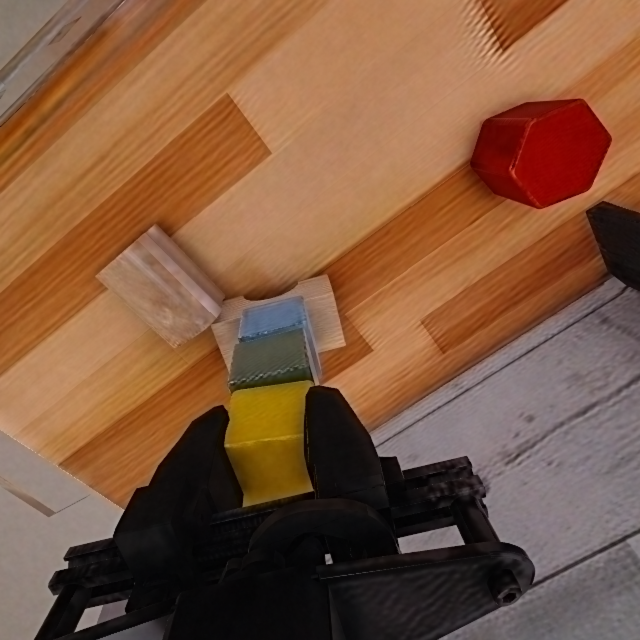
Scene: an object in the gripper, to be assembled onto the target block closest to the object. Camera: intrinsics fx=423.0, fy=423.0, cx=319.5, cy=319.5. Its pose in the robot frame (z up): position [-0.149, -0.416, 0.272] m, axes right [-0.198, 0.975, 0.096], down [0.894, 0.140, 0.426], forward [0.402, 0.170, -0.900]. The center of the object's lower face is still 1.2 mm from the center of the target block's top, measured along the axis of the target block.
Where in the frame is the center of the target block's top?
[278, 407]
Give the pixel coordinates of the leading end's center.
[279, 417]
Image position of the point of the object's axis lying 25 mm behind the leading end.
[277, 468]
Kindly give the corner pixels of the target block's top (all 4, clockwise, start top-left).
[225, 384], [309, 363], [328, 428], [250, 447]
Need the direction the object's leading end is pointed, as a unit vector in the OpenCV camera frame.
[-0.07, -0.42, 0.91]
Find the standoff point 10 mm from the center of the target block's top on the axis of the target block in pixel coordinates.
[279, 425]
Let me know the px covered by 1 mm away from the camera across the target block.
2.3
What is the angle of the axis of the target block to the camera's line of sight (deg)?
37°
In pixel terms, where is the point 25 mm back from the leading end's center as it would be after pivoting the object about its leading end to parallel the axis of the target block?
[279, 468]
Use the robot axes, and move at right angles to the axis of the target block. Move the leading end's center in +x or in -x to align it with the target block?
-x
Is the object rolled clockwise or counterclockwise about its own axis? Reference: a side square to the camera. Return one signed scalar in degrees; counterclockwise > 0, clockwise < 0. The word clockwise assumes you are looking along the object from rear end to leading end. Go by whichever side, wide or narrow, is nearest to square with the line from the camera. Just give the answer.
+10
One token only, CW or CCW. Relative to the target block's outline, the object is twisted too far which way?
CW
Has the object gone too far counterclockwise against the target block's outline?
No
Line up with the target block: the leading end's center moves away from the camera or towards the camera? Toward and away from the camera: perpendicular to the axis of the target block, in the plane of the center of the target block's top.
Towards
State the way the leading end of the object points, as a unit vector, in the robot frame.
[0.01, 0.03, -1.00]
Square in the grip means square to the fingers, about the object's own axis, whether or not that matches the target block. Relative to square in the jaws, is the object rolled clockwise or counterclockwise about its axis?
Clockwise
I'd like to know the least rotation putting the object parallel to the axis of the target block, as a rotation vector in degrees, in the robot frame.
[-2, 0, 0]
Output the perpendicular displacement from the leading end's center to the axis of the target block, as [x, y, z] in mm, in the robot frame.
[-3.7, -0.7, 0.0]
